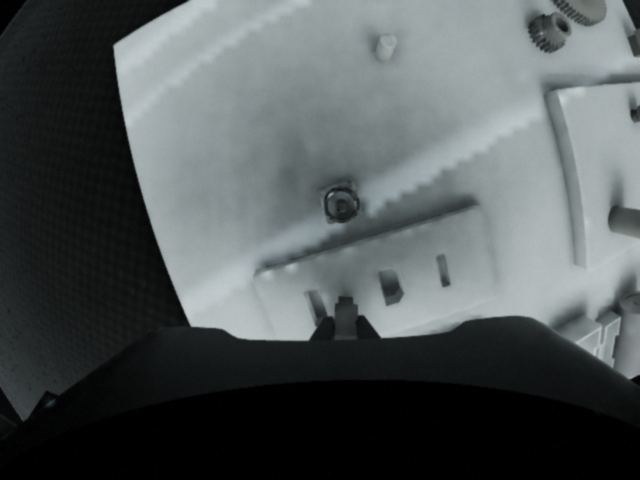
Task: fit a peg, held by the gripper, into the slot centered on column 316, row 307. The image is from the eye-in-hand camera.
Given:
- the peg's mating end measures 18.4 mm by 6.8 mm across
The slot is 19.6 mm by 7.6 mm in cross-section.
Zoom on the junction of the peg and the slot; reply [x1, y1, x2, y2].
[300, 240, 430, 370]
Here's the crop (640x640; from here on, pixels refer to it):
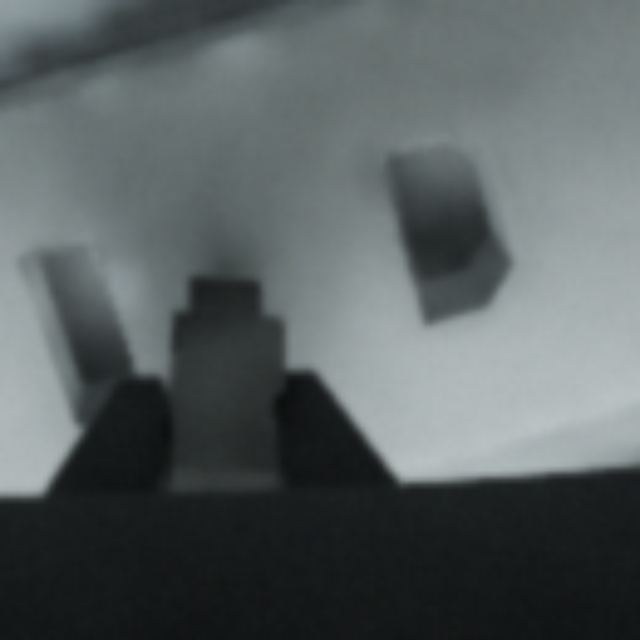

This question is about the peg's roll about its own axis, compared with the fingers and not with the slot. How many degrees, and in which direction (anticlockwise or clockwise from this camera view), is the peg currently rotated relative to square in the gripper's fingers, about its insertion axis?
6°, clockwise

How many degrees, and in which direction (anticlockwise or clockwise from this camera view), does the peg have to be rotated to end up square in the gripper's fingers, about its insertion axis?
6°, anticlockwise

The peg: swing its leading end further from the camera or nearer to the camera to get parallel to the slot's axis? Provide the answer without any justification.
further

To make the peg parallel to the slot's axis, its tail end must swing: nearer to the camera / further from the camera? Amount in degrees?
nearer, 7°

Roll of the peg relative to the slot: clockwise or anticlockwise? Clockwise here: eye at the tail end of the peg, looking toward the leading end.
clockwise

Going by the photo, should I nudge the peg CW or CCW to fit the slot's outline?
Nudge it 21° CCW.

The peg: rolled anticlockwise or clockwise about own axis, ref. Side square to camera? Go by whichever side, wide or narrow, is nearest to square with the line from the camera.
clockwise

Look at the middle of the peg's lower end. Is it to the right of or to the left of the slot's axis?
right

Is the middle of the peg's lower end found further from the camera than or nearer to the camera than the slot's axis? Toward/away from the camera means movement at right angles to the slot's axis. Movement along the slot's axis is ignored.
further

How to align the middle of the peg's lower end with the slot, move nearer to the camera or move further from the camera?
nearer

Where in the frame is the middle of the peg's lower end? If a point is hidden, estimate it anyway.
[216, 361]

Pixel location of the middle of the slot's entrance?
[83, 333]

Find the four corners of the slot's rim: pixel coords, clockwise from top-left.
[15, 254], [89, 234], [148, 409], [76, 428]

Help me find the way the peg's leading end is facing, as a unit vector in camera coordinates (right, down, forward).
[0.05, -0.30, 0.95]

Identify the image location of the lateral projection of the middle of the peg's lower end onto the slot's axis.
[82, 340]

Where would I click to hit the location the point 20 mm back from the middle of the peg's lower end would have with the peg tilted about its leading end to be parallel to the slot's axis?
[222, 455]

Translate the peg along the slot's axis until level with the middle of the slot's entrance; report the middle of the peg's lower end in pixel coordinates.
[215, 354]
